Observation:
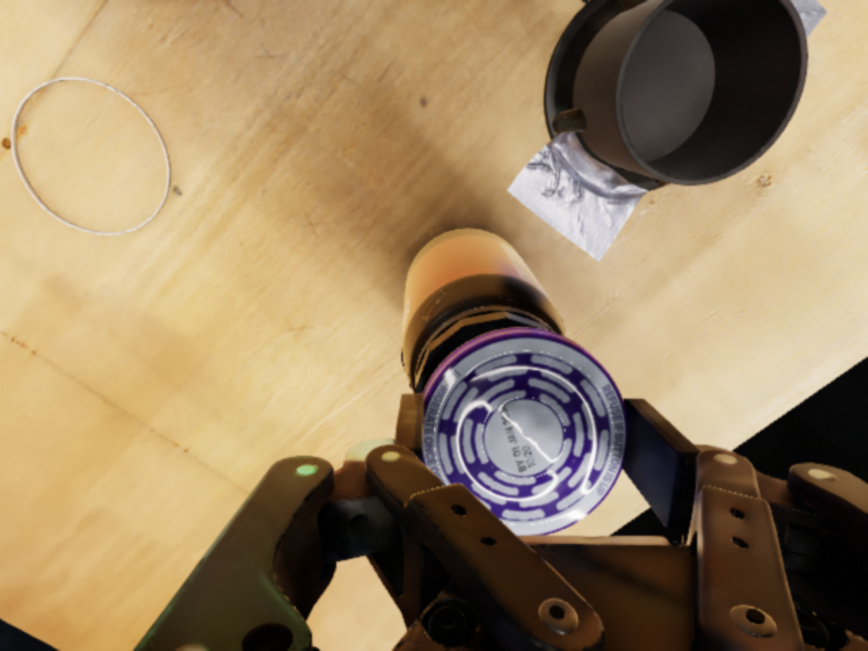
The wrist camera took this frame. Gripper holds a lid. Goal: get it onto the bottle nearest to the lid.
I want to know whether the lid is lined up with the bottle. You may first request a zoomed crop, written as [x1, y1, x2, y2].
[370, 240, 710, 580]
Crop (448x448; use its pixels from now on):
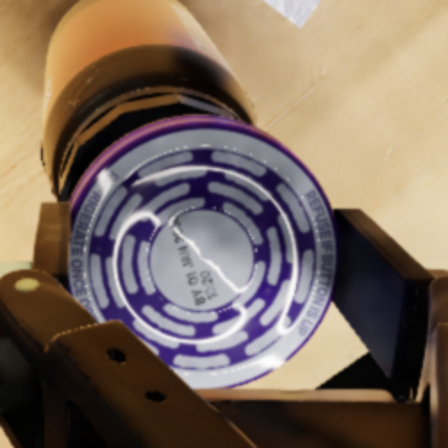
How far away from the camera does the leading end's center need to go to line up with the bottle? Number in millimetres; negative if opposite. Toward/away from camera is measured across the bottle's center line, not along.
0.4
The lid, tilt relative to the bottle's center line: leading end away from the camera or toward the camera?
Away
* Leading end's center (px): (195, 249)
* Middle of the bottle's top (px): (166, 201)
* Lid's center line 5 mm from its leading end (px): (199, 256)
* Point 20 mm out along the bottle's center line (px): (177, 240)
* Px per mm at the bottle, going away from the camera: 3.1
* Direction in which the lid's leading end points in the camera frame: [-0.02, -0.12, 0.99]
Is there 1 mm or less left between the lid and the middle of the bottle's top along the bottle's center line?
No
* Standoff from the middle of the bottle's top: 26.4 mm
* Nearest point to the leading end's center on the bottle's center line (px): (181, 254)
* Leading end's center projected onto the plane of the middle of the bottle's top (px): (177, 196)
